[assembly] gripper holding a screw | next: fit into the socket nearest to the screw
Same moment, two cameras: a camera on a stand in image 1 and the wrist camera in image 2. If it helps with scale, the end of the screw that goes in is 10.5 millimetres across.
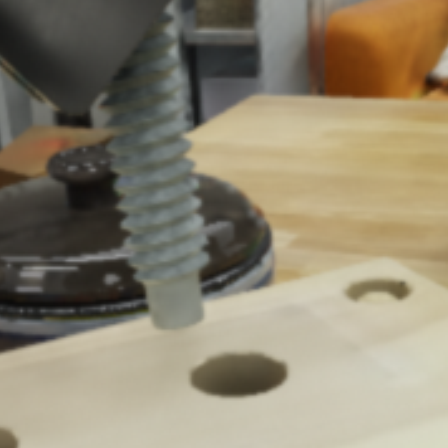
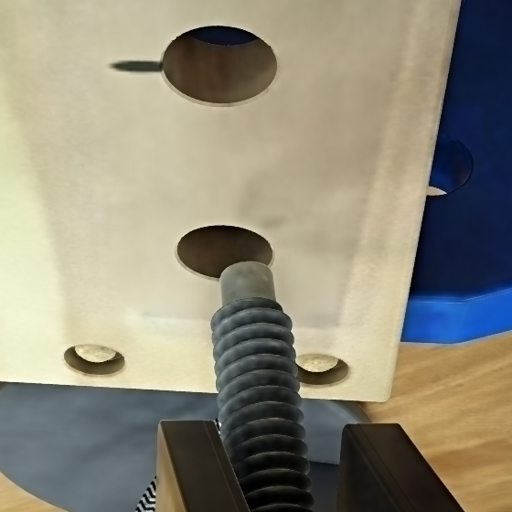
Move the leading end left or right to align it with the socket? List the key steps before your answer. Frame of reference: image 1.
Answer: Leading end at (178, 322), socket at (238, 373)
Gap along the axis ≈ 8.2 mm
Pushed straight in, it lands at (183, 375)
Its miss has a component of 54.6 px left
Scale that way ≈ 6.95 px/mm
Offset = 54.6 / 6.95 = 7.9 mm
Answer: Right
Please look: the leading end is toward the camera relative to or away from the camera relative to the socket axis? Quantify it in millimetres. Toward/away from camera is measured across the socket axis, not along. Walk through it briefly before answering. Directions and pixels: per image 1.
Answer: Image 1: leading end at (178, 322), socket at (238, 373)
Image 2: leading end at (245, 274), socket at (224, 254)
Let g be the gap along the axis, d the offset away from image 1's camera, and s the offset to the right in image 1
s ≈ -7.9 mm
In image 1 it looks 7.5 mm out along the axis: 0.9 g + 0.44 d + 0.01 s = 7.5
In image 2 it looks 3.2 mm across the axis (right is positive): 0.94 d - 0.34 s = 3.2
Solving: g = 8.2 mm, d = 0.5 mm
Answer: Away, 0.5 mm
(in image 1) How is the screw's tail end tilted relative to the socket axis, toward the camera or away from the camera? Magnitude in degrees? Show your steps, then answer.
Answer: If it were straight, the screw would be seen about 67° from end-on
It's seen about 74° from end-on
Its tail end leans 74 - 67 = 7° away from the camera, so its leading end points toward the camera
Answer: Away, 7°
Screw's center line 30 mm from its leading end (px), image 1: (139, 89)
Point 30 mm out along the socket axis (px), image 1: (226, 157)
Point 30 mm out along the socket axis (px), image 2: (209, 434)
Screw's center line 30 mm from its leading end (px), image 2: (266, 465)
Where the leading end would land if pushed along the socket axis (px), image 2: (249, 227)
